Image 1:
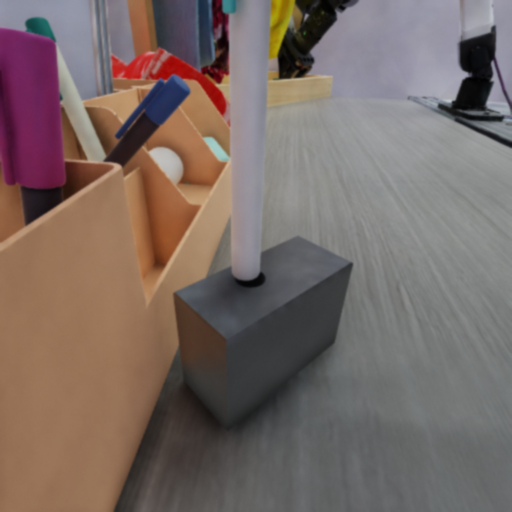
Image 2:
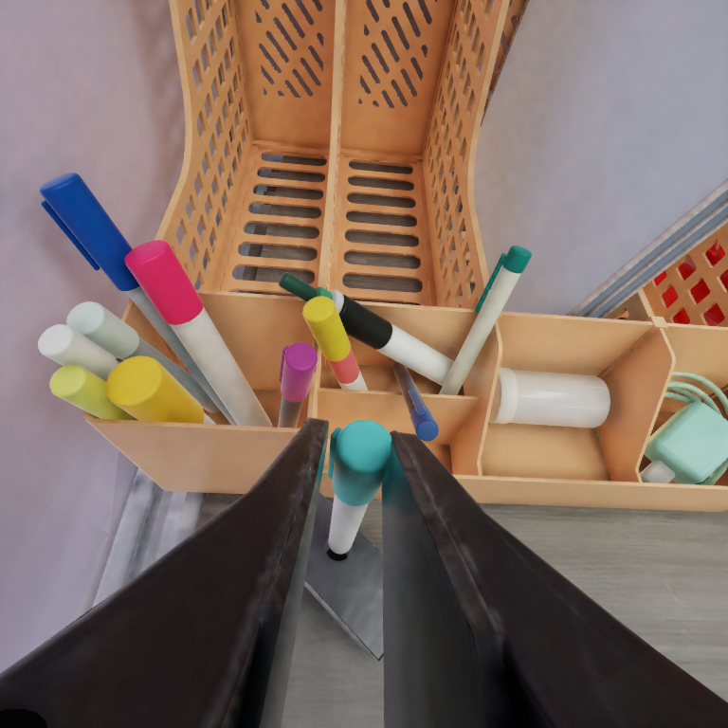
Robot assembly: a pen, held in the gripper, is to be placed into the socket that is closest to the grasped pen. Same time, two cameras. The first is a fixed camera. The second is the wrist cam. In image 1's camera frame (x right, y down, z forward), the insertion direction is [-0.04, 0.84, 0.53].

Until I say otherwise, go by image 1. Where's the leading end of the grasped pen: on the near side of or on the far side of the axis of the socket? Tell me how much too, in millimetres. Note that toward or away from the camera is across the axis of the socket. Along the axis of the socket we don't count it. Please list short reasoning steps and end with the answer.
Leading end at [245, 273], socket at [250, 277]
Gap along the axis ≈ 1.3 mm
Pushed straight in, it lands at [245, 276]
Its miss has a component of 1.1 px to the far side
Scale that way ≈ 1.64 px/mm
Offset = 1.1 / 1.64 = 0.7 mm
=> far side, 0.7 mm

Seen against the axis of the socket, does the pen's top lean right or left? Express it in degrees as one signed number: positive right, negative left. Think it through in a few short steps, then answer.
Leading end at [245, 273]
50 mm back along its center line: [248, 126]
If it were straight, that would be at [249, 127]
The difference has a component of 1.8 px left
At about 3.59 px/mm, that's 1.8 / 3.59 = 0.5 mm
Its top leans asin(0.5 / 50) = 1° that way, so its leading end points right
=> -1

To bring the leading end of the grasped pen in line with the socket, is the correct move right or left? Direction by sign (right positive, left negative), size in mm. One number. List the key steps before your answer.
Leading end at [245, 273], socket at [250, 277]
Gap along the axis ≈ 1.3 mm
Pushed straight in, it lands at [245, 276]
Its miss has a component of 4.3 px left
Scale that way ≈ 2.78 px/mm
Offset = 4.3 / 2.78 = 1.5 mm
=> 1.5
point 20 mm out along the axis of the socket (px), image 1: [251, 228]
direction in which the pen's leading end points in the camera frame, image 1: [-0.03, 0.85, 0.53]
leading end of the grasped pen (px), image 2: [340, 541]
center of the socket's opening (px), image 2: [338, 546]
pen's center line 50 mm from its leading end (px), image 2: [347, 512]
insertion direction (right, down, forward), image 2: [-0.09, 0.53, 0.84]
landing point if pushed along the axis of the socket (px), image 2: [340, 542]
